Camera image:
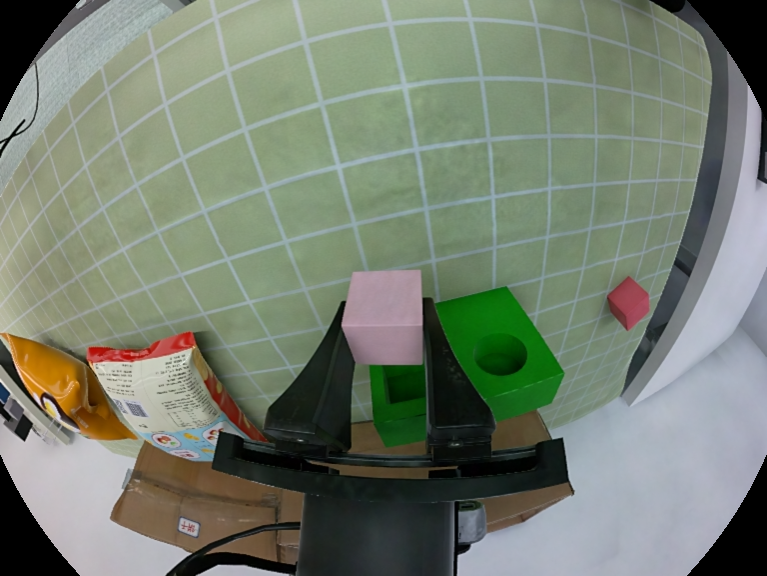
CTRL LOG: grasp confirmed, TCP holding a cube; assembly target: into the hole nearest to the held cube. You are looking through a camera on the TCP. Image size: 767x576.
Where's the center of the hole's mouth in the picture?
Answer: (411, 375)
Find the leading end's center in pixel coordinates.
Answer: (390, 337)
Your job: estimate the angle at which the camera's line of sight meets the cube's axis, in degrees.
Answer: 35°
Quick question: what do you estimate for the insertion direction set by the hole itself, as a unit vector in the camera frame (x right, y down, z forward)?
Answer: [0.20, 0.80, 0.57]
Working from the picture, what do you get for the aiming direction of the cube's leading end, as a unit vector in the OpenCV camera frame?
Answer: [0.11, 0.70, 0.71]
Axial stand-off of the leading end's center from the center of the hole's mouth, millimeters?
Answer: 32.8 mm
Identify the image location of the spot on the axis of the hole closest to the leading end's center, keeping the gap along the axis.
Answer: (403, 339)
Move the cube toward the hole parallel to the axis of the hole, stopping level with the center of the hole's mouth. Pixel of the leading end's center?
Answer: (400, 373)
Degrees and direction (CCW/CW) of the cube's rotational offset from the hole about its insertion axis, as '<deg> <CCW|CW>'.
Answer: 11 CW
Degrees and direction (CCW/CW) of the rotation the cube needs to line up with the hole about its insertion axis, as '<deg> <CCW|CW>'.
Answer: 11 CCW
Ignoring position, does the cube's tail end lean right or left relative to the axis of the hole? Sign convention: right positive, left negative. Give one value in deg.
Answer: +3
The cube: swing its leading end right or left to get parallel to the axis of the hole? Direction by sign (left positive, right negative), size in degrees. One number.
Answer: -3
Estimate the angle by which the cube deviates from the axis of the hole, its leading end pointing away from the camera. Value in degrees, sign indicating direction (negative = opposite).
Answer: +10
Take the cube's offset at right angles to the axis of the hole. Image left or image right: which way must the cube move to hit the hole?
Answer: Image right
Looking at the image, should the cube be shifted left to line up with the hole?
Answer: No
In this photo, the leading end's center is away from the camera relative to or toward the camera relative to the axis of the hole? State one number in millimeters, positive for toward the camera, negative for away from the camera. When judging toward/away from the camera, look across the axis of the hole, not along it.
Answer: -3.8
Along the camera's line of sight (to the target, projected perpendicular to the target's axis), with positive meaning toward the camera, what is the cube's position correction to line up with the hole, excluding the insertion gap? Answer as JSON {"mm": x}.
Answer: {"mm": 3.8}
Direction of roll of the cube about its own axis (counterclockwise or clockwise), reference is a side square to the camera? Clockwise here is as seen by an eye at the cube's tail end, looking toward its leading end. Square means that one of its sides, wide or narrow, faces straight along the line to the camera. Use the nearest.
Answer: clockwise
